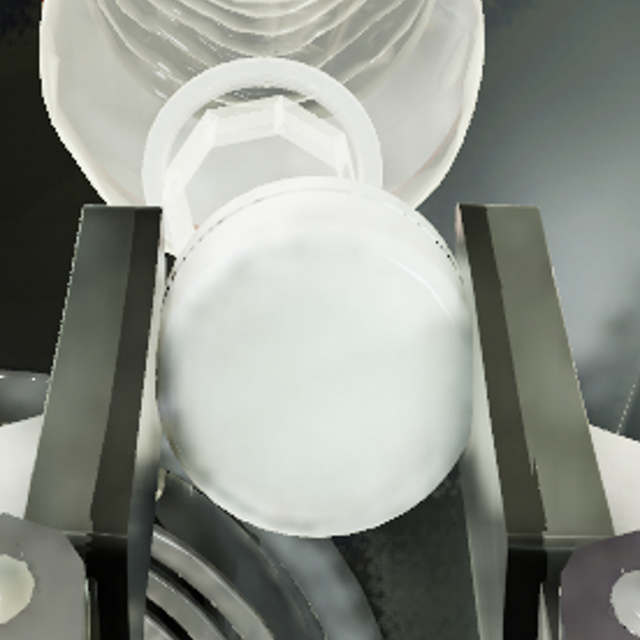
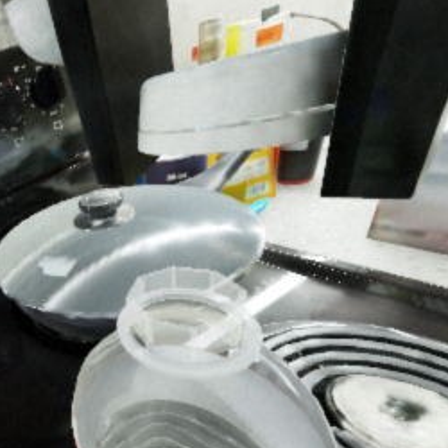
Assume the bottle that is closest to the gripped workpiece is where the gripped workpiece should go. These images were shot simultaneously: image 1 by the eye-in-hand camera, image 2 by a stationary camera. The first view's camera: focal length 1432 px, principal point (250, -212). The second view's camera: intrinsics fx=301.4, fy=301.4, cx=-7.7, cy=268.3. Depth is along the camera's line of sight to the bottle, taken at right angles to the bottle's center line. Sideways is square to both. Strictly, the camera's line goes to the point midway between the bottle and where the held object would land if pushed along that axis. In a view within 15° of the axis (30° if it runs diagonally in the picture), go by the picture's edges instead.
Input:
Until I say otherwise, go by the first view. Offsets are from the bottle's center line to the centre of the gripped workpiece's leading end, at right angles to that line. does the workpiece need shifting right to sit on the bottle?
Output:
no

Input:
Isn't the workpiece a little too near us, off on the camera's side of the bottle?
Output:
Yes

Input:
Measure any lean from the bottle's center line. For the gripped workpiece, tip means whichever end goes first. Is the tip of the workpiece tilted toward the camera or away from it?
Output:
away

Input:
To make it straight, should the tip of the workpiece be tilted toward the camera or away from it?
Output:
The tip should be tilted 8° toward the camera.

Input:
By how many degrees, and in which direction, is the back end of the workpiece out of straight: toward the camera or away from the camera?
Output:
8°, toward the camera
